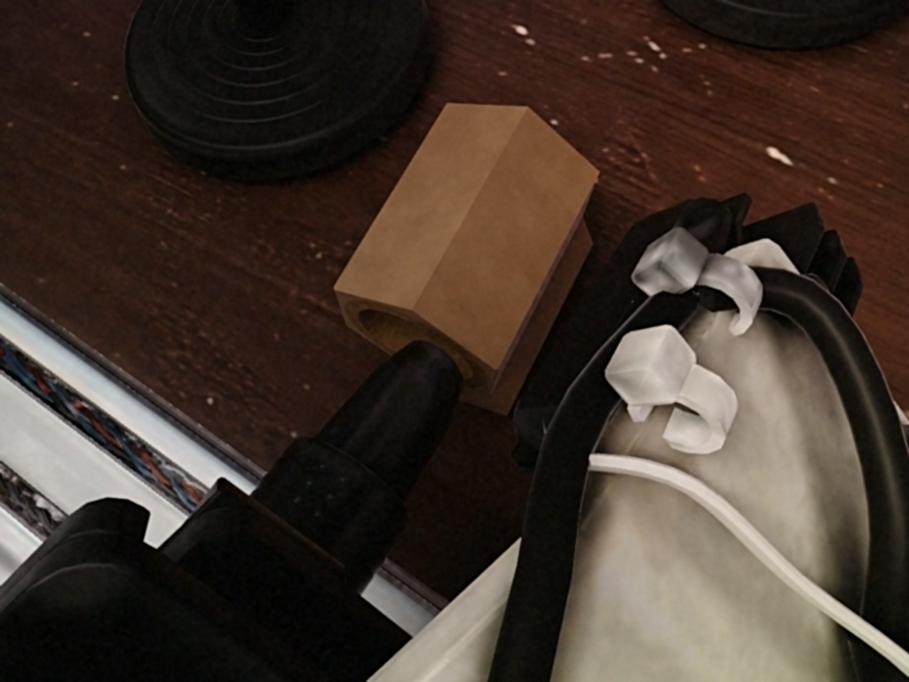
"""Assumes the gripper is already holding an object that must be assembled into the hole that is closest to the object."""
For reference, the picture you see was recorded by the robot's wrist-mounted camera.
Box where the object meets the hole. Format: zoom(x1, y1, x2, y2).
zoom(190, 150, 630, 590)
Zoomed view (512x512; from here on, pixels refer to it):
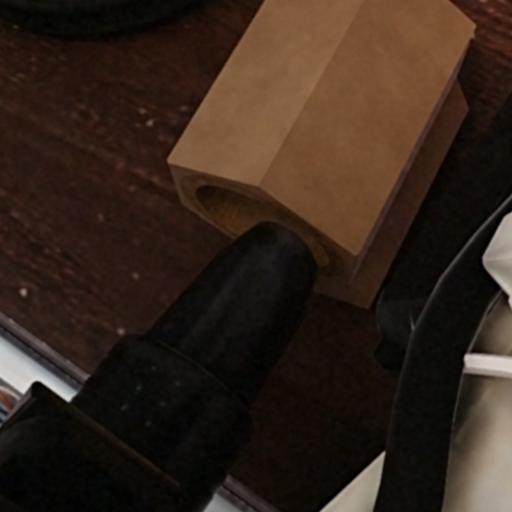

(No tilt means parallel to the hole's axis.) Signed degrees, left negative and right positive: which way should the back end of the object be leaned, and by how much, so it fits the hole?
+7.0°

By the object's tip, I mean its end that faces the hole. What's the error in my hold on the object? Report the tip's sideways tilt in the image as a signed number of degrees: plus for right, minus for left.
7.0°

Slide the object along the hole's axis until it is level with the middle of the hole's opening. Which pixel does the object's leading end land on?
[299, 227]

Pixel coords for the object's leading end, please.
[290, 246]

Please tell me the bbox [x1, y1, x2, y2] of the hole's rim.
[196, 185, 328, 267]

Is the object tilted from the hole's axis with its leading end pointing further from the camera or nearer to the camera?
Further

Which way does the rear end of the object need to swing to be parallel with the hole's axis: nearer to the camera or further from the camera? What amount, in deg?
Further, 7.5 deg

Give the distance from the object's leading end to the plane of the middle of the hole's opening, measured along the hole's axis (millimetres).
4.5 mm

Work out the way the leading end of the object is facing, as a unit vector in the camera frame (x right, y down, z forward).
[0.53, -0.74, 0.42]

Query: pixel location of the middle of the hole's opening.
[261, 227]

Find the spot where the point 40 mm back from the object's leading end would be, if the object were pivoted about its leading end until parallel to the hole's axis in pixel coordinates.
[195, 418]

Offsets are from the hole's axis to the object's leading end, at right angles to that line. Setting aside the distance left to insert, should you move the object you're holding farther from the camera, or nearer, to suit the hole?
Farther

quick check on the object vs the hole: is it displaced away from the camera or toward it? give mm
toward the camera, 14.8 mm

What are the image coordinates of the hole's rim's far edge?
[253, 244]

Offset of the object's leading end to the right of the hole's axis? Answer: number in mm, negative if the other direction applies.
+7.3
